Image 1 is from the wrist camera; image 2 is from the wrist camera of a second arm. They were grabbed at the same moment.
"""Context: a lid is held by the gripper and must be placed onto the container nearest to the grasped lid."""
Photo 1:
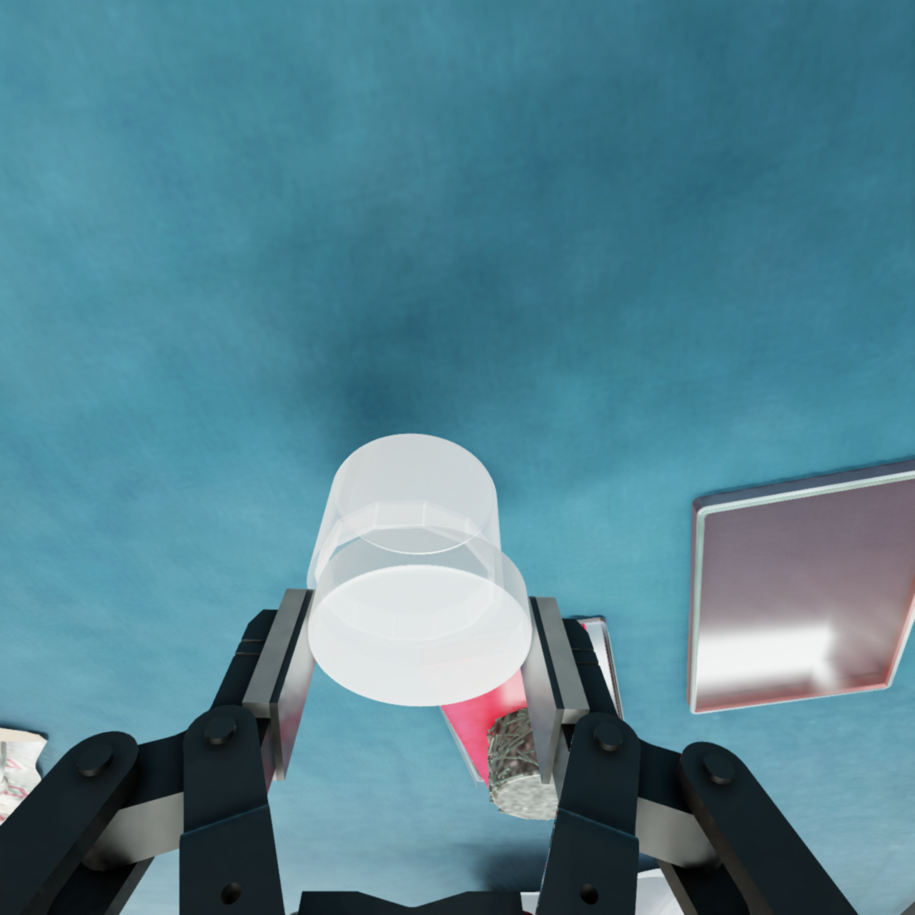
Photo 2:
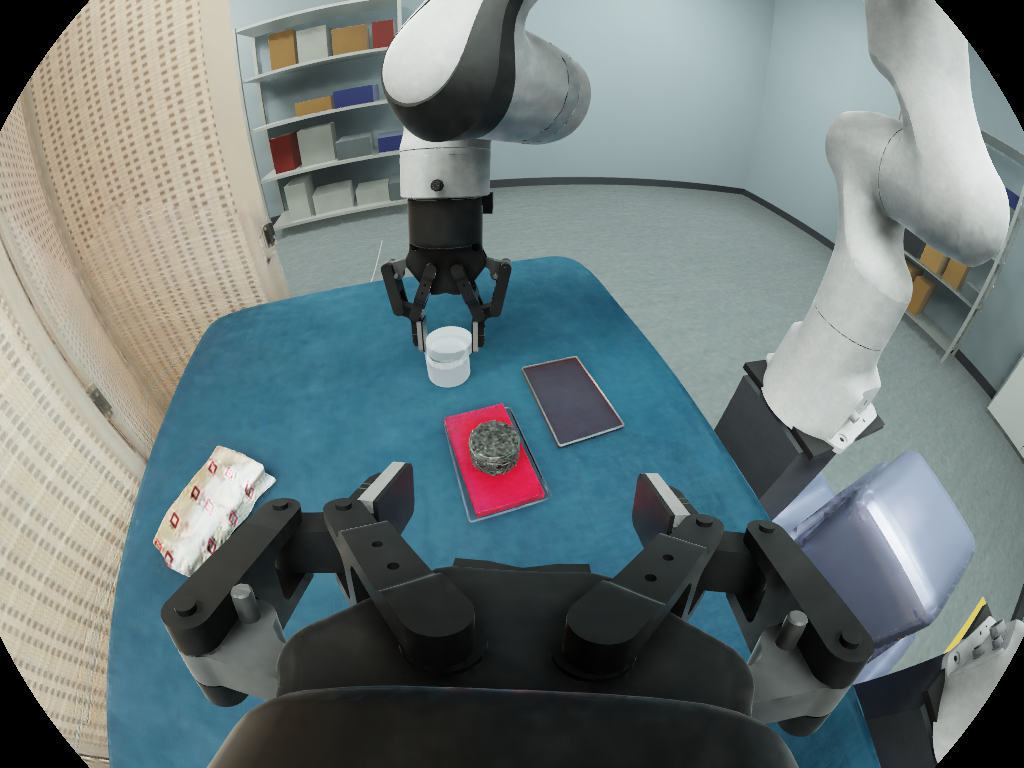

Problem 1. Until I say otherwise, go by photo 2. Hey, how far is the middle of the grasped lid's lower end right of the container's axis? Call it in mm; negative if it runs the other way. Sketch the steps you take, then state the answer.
Leading end at [449, 347], container at [446, 350]
Gap along the axis ≈ 4.8 mm
Pushed straight on, it lands at [450, 350]
Its miss has a component of 3.6 px right
Scale that way ≈ 0.86 px/mm
Offset = 3.6 / 0.86 = 4.2 mm
Final answer: 4.2
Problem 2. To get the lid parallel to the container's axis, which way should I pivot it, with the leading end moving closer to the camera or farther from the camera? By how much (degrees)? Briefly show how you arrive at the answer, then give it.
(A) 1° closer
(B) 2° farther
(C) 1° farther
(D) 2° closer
Leading end at [449, 347]
10 mm back along its center line: [449, 340]
If it were straight, that would be at [449, 340]
The difference has a component of 0.2 px farther from the camera
At about 0.54 px/mm, that's 0.2 / 0.54 = 0.4 mm
Its rear end leans asin(0.4 / 10) = 2° that way, so its leading end points closer to the camera
Final answer: B
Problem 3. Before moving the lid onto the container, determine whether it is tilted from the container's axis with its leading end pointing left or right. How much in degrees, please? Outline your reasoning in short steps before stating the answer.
Leading end at [449, 347]
10 mm back along its center line: [449, 340]
If it were straight, that would be at [449, 340]
The difference has a component of 0.3 px right
At about 0.88 px/mm, that's 0.3 / 0.88 = 0.3 mm
Its rear end leans asin(0.3 / 10) = 2° that way, so its leading end points left
Final answer: Left, 2°
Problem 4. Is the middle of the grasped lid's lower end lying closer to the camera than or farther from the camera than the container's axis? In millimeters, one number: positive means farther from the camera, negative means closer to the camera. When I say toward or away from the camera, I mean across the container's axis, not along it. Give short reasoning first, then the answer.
Photo 2: leading end at [449, 347], container at [446, 350]
Photo 1: leading end at [422, 604], container at [406, 588]
Let g be the gap along the axis, d the offset away from photo 2's camera, and s the offset to the right in photo 2
s ≈ 4.2 mm
In photo 2 it looks 3.0 mm out along the axis: 0.78 g + 0.63 d = 3.0
In photo 1 it looks 3.7 mm out along the axis: 0.78 g - 0.61 d - 0.15 s = 3.7
Solving: g = 4.7 mm, d = -1.1 mm
Final answer: -1.1
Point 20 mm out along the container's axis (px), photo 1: [400, 655]
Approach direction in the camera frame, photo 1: [0.00, -0.61, 0.79]
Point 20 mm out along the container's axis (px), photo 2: [444, 337]
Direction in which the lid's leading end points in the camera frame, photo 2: [-0.03, 0.75, 0.66]
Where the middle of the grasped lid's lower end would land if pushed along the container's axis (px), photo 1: [423, 589]
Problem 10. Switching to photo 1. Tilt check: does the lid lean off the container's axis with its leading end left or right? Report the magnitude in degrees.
Left, 1°
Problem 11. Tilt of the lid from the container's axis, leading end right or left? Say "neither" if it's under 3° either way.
neither
